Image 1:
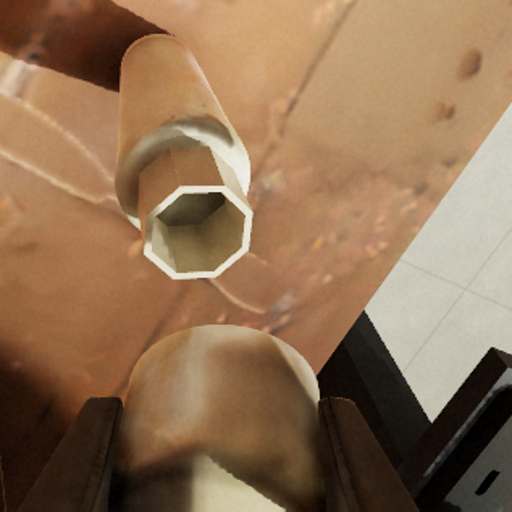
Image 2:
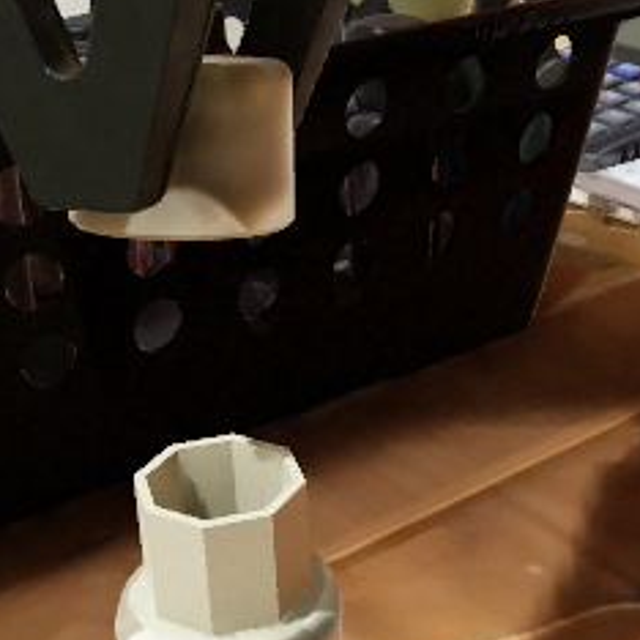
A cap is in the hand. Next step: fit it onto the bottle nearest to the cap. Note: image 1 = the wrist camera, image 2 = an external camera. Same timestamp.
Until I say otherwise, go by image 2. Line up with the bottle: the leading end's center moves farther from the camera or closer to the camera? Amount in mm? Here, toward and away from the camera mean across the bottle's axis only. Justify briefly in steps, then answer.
Image 2: leading end at [182, 225], bottle at [219, 478]
Image 1: leading end at [223, 389], bottle at [198, 232]
Let g be the gap along the axis, d the offset away from image 2's camera, and s the offset to the right in image 2
s ≈ -1.8 mm
In image 2 it looks 30.6 mm out along the axis: 0.85 g + 0.53 d = 30.6
In image 1 it looks -2.8 mm across the axis (right is positive): -0.95 d - 0.31 s = -2.8
Solving: g = 33.8 mm, d = 3.5 mm
Answer: 3.5 mm closer
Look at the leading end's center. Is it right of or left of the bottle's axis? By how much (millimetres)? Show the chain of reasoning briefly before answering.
Leading end at [182, 225], bottle at [219, 478]
Gap along the axis ≈ 33.8 mm
Pushed straight on, it lands at [204, 465]
Its miss has a component of 14.0 px left
Scale that way ≈ 7.66 px/mm
Offset = 14.0 / 7.66 = 1.8 mm
Answer: 1.8 mm left
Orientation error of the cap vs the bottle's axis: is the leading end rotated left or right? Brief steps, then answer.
Leading end at [182, 225]
10 mm back along its center line: [182, 142]
If it were straight, that would be at [175, 146]
The difference has a component of 6.7 px right
At about 8.42 px/mm, that's 6.7 / 8.42 = 0.8 mm
Its rear end leans asin(0.8 / 10) = 5° that way, so its leading end points left
Answer: Left
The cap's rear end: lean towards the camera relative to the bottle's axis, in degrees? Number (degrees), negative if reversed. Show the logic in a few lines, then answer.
If it were straight, the cap would be seen about 69° from end-on
It's seen about 83° from end-on
Its rear end leans 83 - 69 = 14° farther from the camera, so its leading end points closer to the camera
Answer: -14
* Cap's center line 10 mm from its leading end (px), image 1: [219, 455]
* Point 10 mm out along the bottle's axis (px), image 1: [207, 265]
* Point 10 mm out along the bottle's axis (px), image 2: [213, 410]
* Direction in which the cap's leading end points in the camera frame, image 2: [0.00, 0.98, 0.20]
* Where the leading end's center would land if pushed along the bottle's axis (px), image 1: [188, 248]
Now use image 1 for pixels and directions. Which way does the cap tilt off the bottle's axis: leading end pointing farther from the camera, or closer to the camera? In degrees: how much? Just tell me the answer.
0°
